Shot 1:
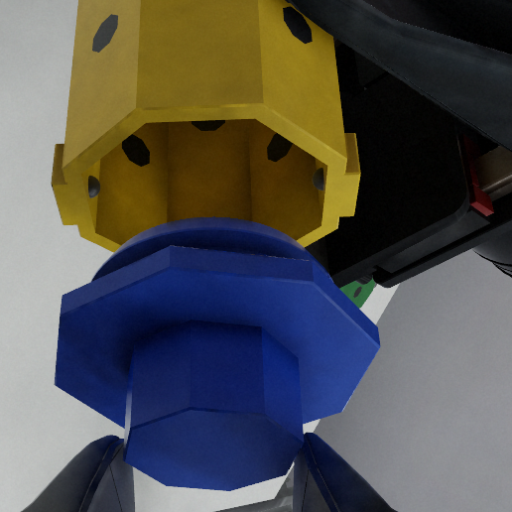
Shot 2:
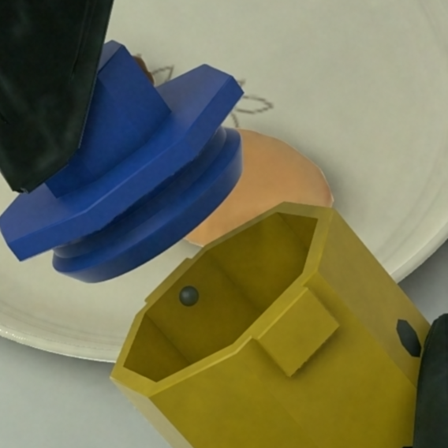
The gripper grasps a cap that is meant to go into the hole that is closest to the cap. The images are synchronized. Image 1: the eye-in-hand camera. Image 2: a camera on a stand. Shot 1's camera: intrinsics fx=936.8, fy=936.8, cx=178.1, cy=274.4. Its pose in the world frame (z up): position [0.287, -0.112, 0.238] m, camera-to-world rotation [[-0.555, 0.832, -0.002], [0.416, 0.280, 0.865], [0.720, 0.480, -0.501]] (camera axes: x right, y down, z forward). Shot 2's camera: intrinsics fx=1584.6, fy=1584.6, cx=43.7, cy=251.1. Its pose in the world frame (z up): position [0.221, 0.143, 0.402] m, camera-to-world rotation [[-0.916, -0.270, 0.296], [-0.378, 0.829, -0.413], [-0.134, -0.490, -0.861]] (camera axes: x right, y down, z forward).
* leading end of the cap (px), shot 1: (211, 287)
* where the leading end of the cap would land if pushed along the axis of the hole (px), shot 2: (222, 292)
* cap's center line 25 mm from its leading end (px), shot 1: (211, 428)

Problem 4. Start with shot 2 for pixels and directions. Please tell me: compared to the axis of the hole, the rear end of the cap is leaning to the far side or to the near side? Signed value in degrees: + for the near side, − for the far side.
-1.3
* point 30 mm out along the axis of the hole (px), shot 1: (206, 358)

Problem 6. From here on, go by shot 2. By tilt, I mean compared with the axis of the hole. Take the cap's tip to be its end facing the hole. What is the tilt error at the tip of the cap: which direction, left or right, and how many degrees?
Left, 4.4°
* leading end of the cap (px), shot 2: (159, 219)
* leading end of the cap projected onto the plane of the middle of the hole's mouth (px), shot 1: (210, 198)
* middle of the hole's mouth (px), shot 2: (218, 294)

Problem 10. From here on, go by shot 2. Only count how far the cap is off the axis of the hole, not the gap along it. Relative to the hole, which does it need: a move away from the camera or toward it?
away

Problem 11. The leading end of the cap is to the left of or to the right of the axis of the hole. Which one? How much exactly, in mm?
right, 0.8 mm

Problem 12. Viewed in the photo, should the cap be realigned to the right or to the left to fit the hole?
Left
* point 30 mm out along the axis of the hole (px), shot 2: (109, 169)
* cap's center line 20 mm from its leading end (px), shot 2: (91, 127)
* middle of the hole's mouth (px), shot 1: (205, 201)
